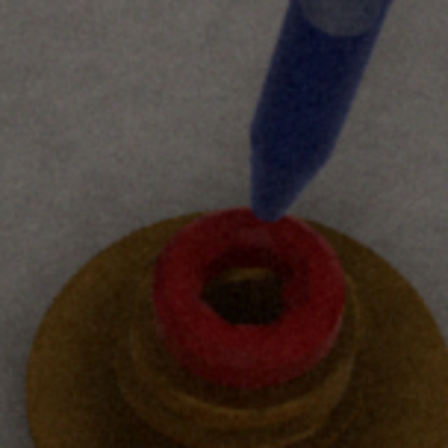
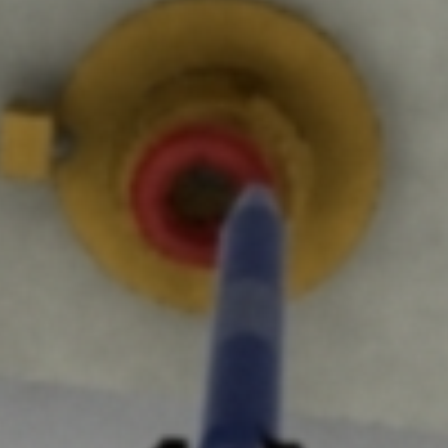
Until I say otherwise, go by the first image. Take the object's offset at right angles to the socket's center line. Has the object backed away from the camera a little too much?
Yes

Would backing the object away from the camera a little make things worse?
Yes

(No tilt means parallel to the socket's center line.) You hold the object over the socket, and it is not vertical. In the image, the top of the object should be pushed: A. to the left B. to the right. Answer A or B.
A

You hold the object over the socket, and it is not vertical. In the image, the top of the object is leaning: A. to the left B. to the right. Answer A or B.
B

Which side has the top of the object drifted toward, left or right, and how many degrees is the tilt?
Right, 9°

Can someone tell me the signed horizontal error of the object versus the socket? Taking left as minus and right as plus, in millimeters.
+1 mm

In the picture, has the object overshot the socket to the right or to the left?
It has overshot to the right.

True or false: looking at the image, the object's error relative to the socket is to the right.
True
